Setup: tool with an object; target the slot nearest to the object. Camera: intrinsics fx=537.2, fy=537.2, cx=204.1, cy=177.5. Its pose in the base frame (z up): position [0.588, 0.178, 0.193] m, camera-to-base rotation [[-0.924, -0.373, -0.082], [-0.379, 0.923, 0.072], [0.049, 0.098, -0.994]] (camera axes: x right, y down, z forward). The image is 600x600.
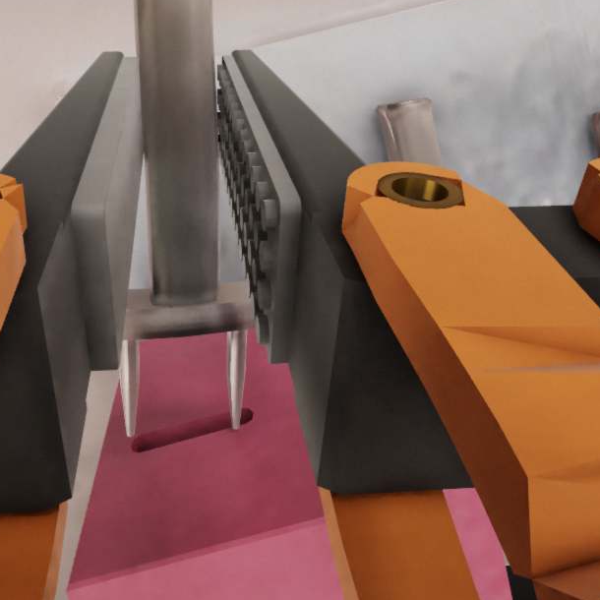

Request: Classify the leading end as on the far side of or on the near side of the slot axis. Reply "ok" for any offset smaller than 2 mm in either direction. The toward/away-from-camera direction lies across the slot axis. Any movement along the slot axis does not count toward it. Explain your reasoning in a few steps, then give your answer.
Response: Leading end at [183, 431], slot at [192, 429]
Gap along the axis ≈ 3.0 mm
Pushed straight in, it lands at [186, 443]
Its miss has a component of 10.8 px to the near side
Scale that way ≈ 2.35 px/mm
Offset = 10.8 / 2.35 = 4.6 mm
=> Near side
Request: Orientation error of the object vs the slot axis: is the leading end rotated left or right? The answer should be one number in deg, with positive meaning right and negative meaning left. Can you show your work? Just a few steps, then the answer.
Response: Leading end at [183, 431]
50 mm back along its center line: [176, 223]
If it were straight, that would be at [127, 225]
The difference has a component of 46.7 px right
At about 4.62 px/mm, that's 46.7 / 4.62 = 10.1 mm
Its back end leans asin(10.1 / 50) = 12° that way, so its leading end points left
=> -12
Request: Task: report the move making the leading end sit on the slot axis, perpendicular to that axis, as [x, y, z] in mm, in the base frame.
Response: [-1.2, -0.9, -4.8]
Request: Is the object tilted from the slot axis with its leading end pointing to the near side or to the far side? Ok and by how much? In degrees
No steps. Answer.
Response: Far side, 7°
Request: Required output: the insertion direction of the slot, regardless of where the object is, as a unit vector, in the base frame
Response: [-0.59, 0.81, 0.00]
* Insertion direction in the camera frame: [0.24, 0.96, 0.11]
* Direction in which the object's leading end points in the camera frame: [0.02, 0.98, 0.20]
